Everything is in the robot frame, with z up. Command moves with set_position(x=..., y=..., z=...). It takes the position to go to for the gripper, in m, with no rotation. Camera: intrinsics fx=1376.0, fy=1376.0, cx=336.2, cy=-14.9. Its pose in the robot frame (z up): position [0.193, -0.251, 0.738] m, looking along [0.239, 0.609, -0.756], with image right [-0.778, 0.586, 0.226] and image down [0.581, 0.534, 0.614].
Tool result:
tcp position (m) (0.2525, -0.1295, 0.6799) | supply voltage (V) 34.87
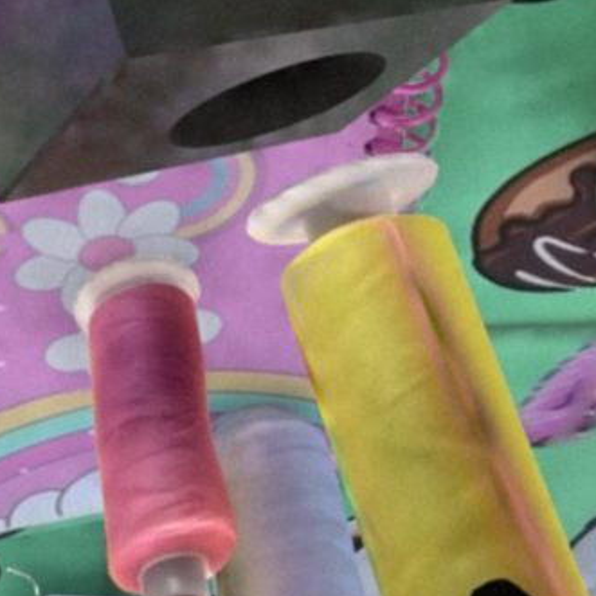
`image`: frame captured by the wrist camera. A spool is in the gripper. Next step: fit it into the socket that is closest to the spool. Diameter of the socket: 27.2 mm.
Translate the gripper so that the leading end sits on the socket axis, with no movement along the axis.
set_position(x=0.2553, y=-0.1310, z=0.6802)

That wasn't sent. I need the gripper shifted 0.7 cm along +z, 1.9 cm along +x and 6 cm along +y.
set_position(x=0.2715, y=-0.0695, z=0.6869)

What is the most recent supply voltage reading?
34.87 V
